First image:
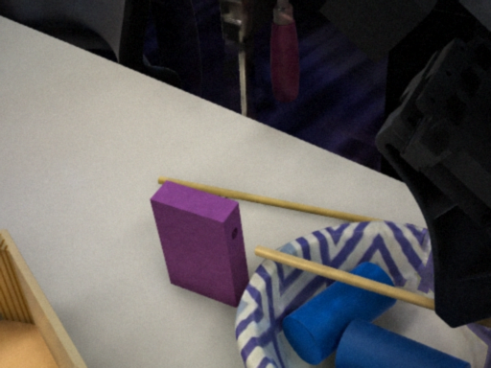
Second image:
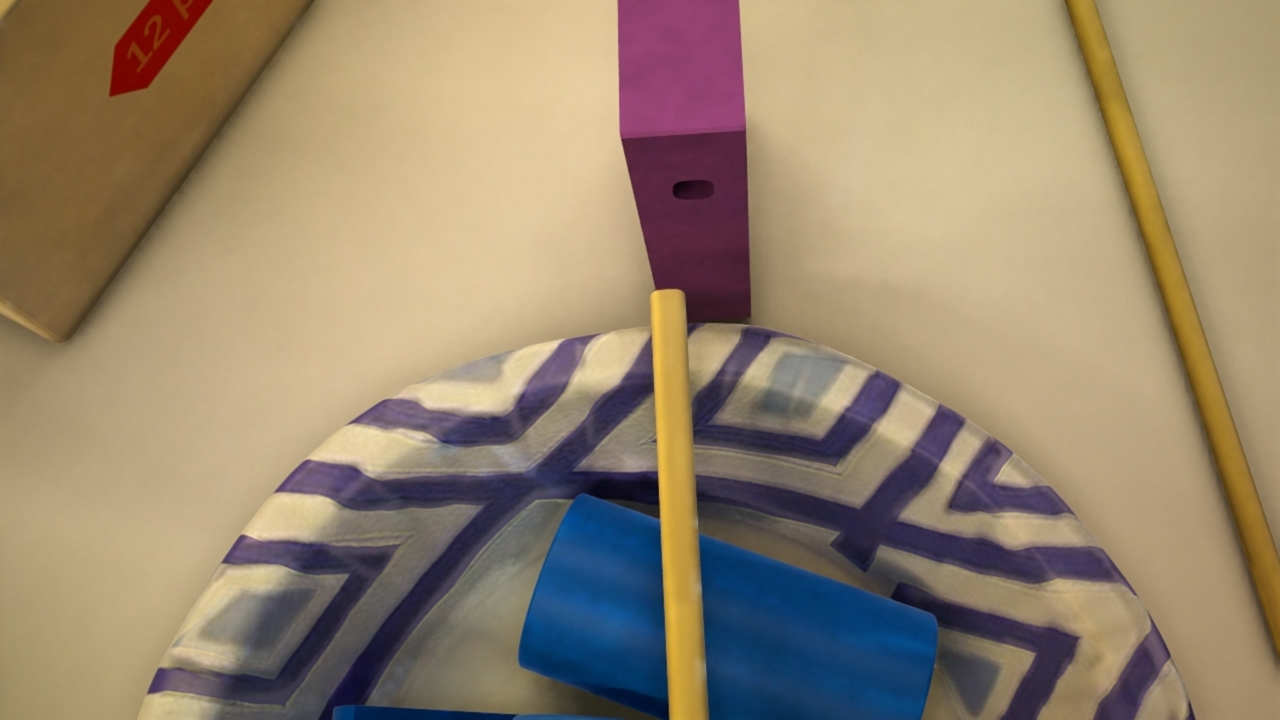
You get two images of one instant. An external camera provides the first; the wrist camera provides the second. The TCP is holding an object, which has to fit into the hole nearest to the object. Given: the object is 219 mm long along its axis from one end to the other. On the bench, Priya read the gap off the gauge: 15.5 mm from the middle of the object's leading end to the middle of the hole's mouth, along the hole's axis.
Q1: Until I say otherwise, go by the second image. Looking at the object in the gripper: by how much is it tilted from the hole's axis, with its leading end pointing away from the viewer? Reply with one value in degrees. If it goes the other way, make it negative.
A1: 0

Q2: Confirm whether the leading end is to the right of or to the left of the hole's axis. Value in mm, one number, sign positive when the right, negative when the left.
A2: -4.3

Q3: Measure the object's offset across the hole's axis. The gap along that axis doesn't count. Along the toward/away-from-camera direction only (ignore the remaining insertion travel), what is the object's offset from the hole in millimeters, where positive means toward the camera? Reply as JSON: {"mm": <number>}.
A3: {"mm": -2.4}

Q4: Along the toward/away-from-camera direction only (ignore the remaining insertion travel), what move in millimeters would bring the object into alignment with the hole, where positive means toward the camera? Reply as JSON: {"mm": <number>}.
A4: {"mm": 2.4}

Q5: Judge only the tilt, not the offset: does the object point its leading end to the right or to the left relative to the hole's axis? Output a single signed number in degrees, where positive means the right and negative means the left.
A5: -1

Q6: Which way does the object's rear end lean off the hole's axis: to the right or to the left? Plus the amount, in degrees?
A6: Right, 1°

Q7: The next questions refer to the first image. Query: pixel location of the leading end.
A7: [256, 249]

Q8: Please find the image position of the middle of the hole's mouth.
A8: [234, 233]

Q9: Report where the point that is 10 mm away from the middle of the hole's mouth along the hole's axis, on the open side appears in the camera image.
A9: [250, 238]

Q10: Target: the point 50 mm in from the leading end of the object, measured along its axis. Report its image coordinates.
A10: [344, 277]

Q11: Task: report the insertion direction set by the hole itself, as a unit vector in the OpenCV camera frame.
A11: [-0.88, -0.25, 0.41]

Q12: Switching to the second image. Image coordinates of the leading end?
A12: [667, 295]

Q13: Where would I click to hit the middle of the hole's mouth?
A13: [693, 190]

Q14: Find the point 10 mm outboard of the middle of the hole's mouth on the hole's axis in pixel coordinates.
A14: [695, 252]

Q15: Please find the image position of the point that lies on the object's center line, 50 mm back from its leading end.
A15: [685, 648]

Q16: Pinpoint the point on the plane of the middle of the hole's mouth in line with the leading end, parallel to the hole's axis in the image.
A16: [664, 198]

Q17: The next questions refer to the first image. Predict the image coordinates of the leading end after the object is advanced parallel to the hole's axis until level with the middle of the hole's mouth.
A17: [231, 241]
